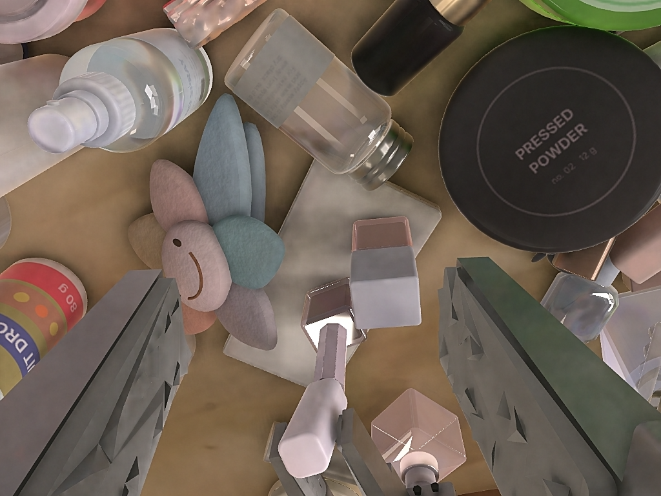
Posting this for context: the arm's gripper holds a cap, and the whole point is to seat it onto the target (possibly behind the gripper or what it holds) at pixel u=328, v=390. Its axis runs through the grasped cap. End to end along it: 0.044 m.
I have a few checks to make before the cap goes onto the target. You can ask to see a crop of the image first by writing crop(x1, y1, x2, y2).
crop(260, 286, 470, 496)
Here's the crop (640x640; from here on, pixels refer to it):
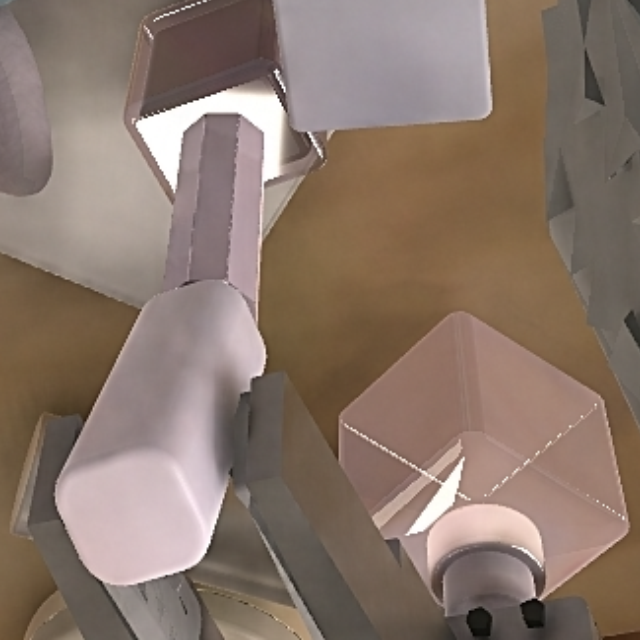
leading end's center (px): [202, 337]
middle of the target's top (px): [209, 317]
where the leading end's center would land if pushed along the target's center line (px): [204, 316]
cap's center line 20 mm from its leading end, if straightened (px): [192, 449]
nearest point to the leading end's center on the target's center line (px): [207, 338]
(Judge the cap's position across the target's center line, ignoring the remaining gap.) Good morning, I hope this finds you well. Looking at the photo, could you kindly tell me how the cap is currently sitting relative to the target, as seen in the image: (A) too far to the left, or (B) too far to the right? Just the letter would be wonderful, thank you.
A
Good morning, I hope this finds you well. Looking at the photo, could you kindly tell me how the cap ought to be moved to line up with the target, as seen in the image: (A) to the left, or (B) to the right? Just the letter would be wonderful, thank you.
B
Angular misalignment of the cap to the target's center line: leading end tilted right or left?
right
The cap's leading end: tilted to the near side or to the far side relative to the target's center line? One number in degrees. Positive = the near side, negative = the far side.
-15
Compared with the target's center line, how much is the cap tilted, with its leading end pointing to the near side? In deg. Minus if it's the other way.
-15
